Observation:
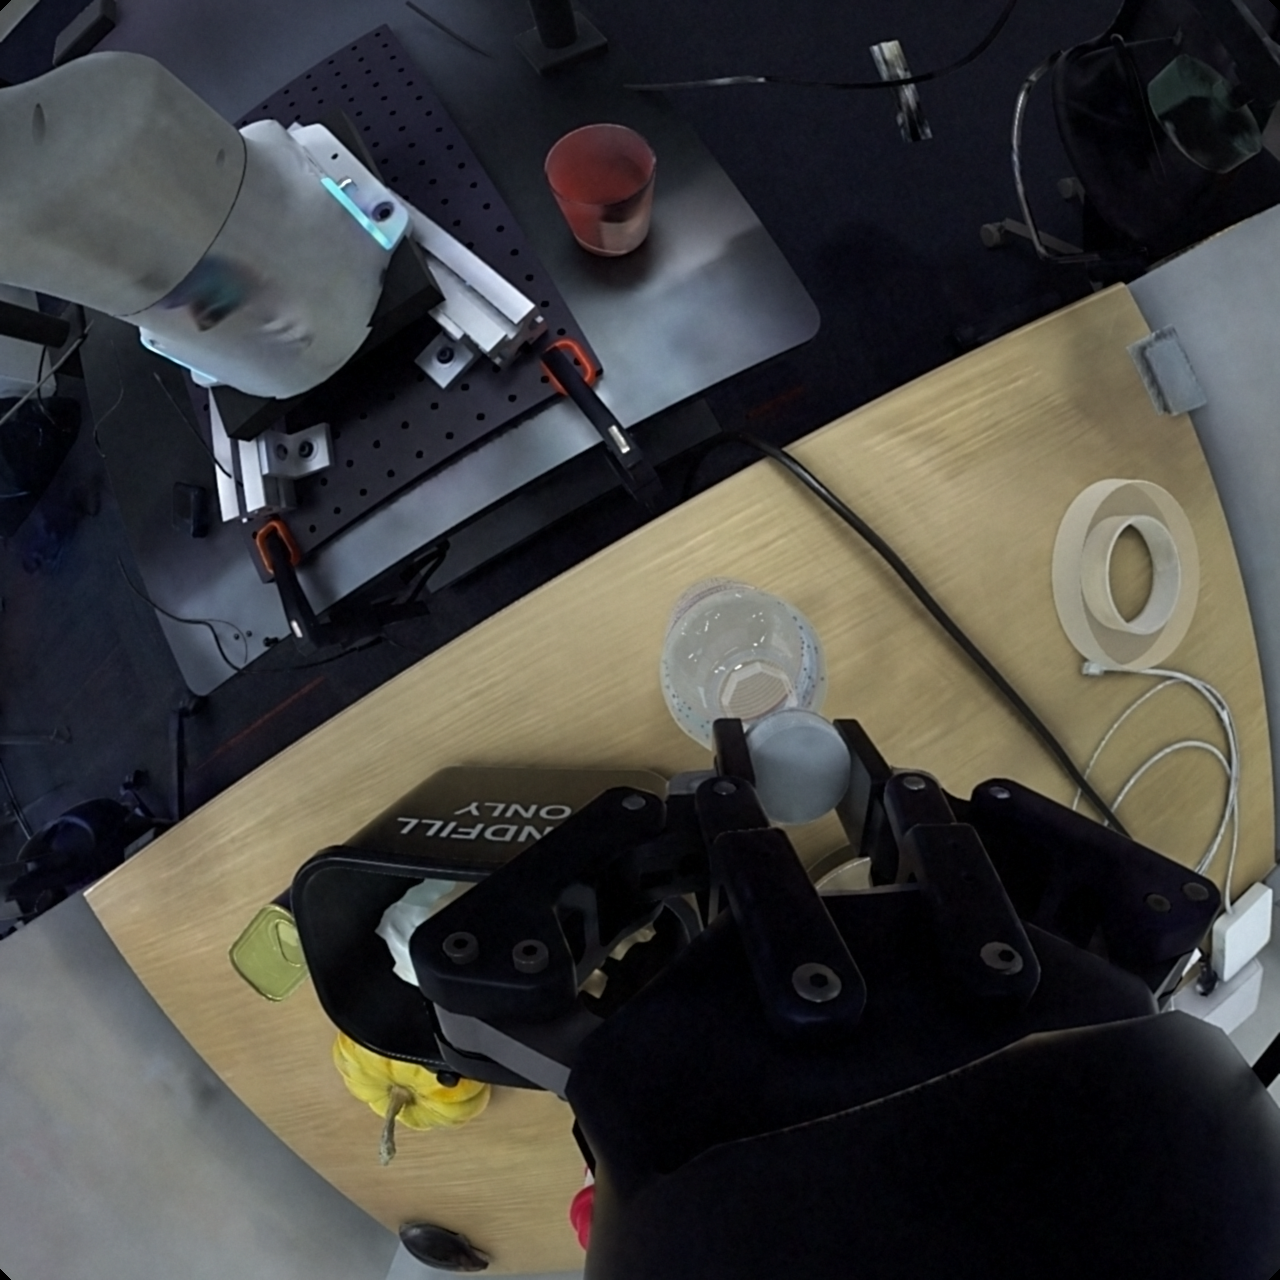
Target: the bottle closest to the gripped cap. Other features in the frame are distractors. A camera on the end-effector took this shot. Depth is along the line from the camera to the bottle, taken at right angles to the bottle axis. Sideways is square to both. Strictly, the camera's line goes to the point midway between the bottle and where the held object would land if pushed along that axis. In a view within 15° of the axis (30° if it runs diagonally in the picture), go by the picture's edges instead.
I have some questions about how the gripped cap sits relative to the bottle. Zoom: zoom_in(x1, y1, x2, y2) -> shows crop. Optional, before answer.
zoom_in(640, 590, 880, 830)
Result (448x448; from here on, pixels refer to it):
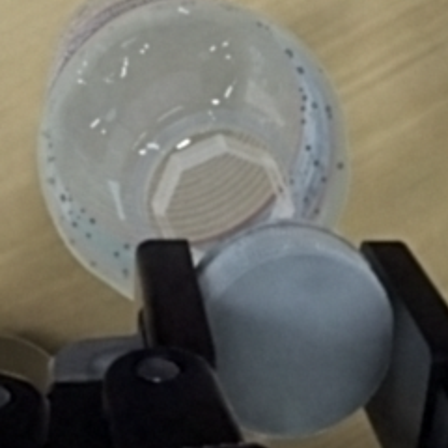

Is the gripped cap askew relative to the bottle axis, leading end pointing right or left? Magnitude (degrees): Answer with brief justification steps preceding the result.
Leading end at [279, 316]
10 mm back along its center line: [293, 340]
If it were straight, that would be at [292, 341]
The difference has a component of 0.4 px right
At about 7.62 px/mm, that's 0.4 / 7.62 = 0.1 mm
Its back end leans asin(0.1 / 10) = 1° that way, so its leading end points left
Final answer: 1° left

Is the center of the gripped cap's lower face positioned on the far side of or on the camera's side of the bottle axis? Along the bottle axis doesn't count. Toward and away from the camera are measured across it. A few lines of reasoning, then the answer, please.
Leading end at [279, 316], bottle at [225, 212]
Gap along the axis ≈ 33.3 mm
Pushed straight on, it lands at [244, 251]
Its miss has a component of 43.3 px away from the camera
Scale that way ≈ 5.72 px/mm
Offset = 43.3 / 5.72 = 7.6 mm
Final answer: Far side

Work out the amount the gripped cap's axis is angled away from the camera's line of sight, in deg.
22

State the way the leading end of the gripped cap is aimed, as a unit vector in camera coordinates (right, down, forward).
[0.05, -0.13, 0.99]

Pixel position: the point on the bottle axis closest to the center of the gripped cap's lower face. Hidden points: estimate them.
[257, 270]

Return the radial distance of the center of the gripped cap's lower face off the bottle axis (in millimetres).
7.6
